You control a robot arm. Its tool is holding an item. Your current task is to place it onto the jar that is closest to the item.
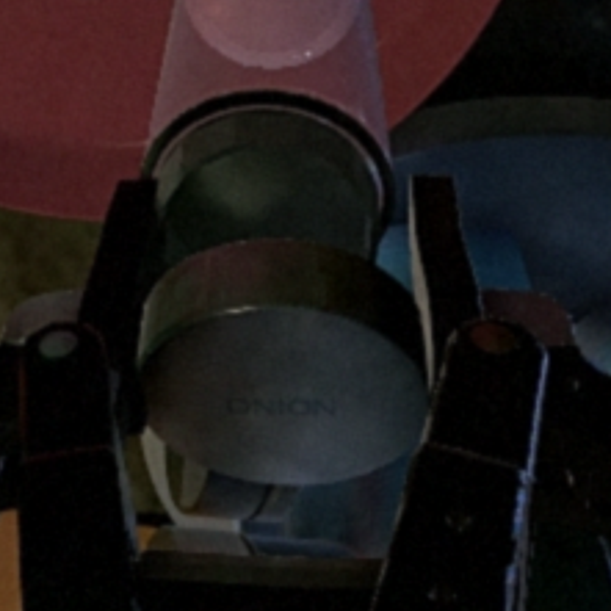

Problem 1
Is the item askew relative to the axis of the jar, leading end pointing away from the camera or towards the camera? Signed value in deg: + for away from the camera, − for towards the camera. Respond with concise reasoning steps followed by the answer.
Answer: If it were straight, the item would be seen about 45° from end-on
It's seen about 51° from end-on
Its back end leans 51 - 45 = 6° away from the camera, so its leading end points towards the camera
Answer: -6
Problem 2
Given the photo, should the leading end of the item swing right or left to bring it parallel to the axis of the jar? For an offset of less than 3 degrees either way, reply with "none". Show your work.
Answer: Leading end at (281, 335)
10 mm back along its center line: (280, 389)
If it were straight, that would be at (280, 384)
The difference has a component of 0.6 px left
At about 6.86 px/mm, that's 0.6 / 6.86 = 0.1 mm
Its back end leans asin(0.1 / 10) = 1° that way, so its leading end points right
Answer: none
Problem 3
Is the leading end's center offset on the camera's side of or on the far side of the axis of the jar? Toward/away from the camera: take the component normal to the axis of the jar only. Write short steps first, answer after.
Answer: Leading end at (281, 335), jar at (263, 237)
Gap along the axis ≈ 13.9 mm
Pushed straight on, it lands at (281, 274)
Its miss has a component of 35.9 px away from the camera
Scale that way ≈ 4.67 px/mm
Offset = 35.9 / 4.67 = 7.7 mm
Answer: Far side
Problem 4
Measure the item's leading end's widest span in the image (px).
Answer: 284
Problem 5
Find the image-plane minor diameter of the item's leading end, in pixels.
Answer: 180
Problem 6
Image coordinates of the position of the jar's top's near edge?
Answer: (264, 142)
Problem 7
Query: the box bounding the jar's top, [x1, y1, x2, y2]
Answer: [150, 144, 381, 322]
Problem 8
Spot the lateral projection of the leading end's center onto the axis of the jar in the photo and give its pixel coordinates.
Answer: (261, 297)
